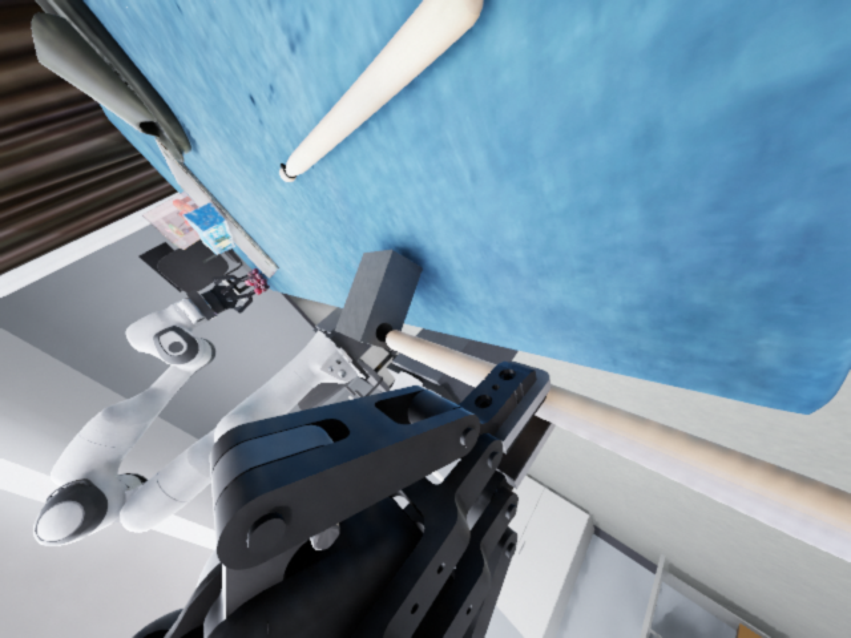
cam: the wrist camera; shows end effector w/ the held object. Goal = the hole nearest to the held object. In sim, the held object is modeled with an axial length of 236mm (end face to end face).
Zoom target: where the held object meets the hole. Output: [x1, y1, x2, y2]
[310, 240, 450, 380]
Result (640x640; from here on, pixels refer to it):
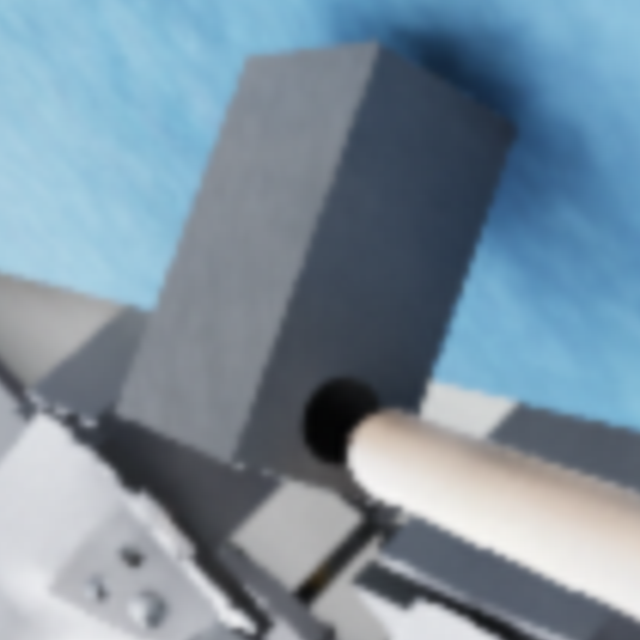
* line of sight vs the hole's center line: 33 deg
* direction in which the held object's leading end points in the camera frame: [-0.63, -0.16, 0.76]
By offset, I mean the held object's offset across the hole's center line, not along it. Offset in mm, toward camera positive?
-5 mm
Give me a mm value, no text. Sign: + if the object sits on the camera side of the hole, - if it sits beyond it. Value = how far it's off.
-5
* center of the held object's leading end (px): (375, 446)
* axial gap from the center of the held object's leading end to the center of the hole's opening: 5 mm
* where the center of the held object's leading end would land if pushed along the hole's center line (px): (359, 441)
